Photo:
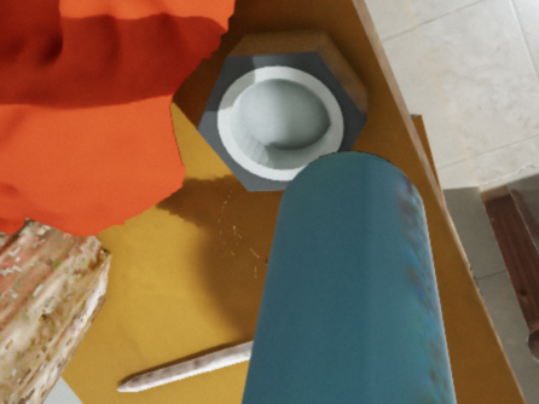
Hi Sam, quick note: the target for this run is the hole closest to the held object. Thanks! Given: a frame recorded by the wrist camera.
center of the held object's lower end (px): (351, 200)
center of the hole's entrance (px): (280, 125)
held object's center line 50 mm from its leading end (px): (348, 363)
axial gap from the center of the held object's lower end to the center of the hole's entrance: 74.5 mm
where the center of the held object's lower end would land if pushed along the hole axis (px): (355, 102)
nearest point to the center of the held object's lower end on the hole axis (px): (241, 231)
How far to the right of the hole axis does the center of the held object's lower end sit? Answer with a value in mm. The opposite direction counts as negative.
+32.0
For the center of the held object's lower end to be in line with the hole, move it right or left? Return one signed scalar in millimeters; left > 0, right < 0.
+32.0
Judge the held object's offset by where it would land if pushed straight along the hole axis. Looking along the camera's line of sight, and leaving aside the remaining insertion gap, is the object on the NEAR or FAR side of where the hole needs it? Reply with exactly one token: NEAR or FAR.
NEAR
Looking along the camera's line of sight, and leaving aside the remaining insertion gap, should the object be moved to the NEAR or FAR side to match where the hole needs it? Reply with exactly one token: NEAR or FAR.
FAR
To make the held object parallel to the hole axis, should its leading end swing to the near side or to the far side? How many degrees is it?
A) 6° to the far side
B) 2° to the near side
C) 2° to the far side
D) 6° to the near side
A
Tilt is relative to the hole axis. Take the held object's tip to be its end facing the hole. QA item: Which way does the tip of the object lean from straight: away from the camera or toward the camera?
The tip leans 6° toward the camera.
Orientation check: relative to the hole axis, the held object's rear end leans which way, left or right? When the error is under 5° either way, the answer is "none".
none
